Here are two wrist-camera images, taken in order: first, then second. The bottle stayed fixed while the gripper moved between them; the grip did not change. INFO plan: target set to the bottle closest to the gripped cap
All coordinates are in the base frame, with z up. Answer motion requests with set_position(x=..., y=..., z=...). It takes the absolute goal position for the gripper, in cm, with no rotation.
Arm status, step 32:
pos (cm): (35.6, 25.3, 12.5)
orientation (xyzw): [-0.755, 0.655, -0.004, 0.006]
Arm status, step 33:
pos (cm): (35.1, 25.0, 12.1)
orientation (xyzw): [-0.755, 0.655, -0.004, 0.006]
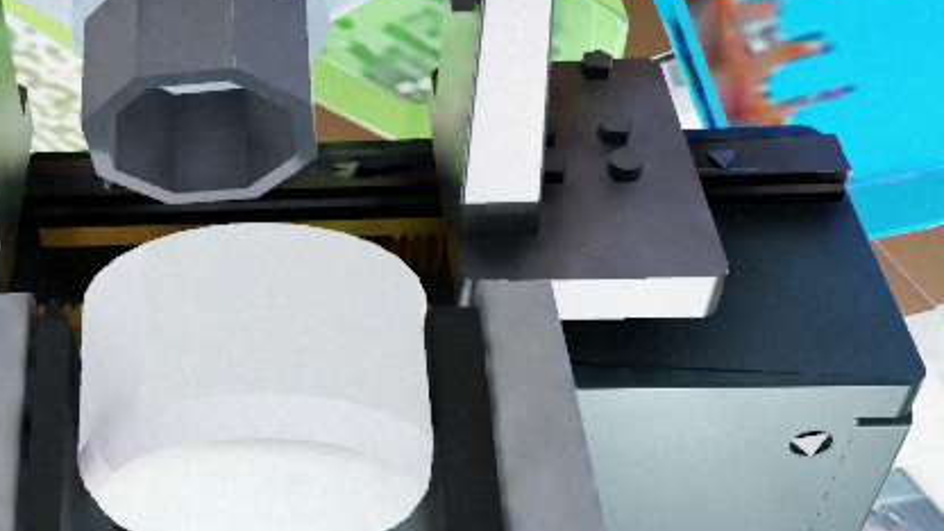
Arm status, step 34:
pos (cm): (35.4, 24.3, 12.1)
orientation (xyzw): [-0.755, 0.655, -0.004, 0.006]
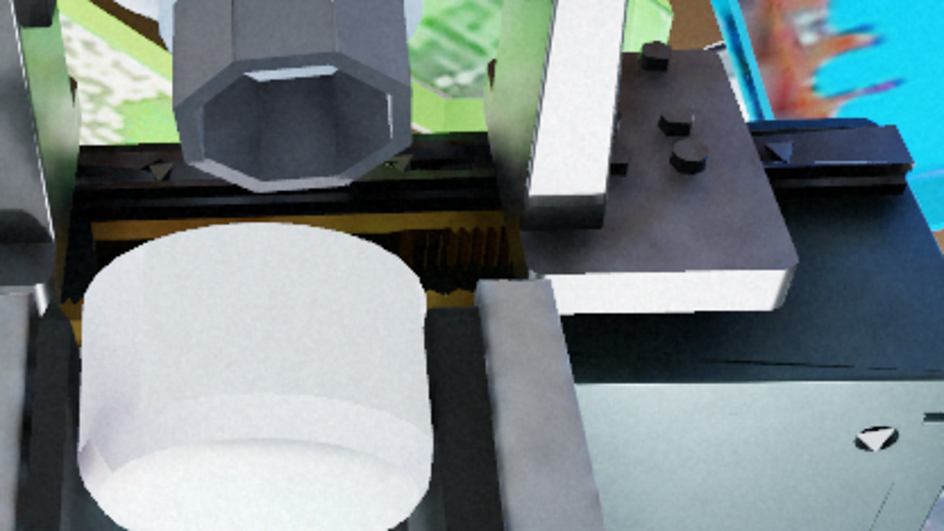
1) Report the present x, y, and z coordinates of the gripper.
(35.4, 24.3, 12.1)

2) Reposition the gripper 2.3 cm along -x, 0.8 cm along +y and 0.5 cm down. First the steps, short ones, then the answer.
Now at (35.4, 24.3, 12.1)
Move by (-2.3, 0.8, -0.5)
x: 35.4 - 2.3 = 33.1
y: 24.3 + 0.8 = 25.1
z: 12.1 - 0.5 = 11.6
Answer: set_position(x=33.1, y=25.1, z=11.6)

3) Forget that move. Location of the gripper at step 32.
(35.6, 25.3, 12.5)

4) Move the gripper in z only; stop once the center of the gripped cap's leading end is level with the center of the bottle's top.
set_position(x=35.4, y=24.3, z=10.7)

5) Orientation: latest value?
[-0.755, 0.655, -0.004, 0.006]
